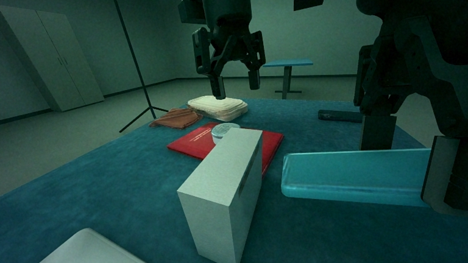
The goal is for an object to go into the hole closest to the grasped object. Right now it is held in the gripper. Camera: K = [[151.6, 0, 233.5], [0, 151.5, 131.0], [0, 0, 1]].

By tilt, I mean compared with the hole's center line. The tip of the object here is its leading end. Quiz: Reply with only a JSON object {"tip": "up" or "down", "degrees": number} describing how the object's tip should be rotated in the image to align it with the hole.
{"tip": "up", "degrees": 12}
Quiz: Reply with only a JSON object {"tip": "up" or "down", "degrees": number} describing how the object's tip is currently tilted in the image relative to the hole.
{"tip": "down", "degrees": 12}
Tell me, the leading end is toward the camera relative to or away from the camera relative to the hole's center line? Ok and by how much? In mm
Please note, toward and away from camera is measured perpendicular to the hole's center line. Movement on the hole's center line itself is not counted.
Can't tell exactly from this view: probably between 9.0 mm toward and 11.0 mm away. I'd look again from closer, or from another side.
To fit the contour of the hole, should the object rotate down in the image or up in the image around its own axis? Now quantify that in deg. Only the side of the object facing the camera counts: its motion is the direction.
Down, 15°
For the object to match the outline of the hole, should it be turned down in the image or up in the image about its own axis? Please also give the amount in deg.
Down, 15°
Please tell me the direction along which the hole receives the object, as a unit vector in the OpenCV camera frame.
[-0.93, -0.10, 0.34]
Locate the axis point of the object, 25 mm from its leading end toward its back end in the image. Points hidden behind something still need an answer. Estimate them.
[311, 170]
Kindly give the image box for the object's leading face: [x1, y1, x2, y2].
[280, 156, 283, 193]
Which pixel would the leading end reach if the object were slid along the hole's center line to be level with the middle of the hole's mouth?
[250, 165]
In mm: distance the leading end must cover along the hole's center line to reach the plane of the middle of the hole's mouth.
30.3 mm
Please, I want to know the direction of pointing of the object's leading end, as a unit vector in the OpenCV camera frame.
[-0.93, 0.11, 0.35]
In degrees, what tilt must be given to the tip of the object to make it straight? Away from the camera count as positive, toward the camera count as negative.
-3°
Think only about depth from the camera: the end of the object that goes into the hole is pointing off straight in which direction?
Away from the camera
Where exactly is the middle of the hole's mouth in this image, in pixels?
[250, 164]
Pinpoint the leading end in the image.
[282, 170]
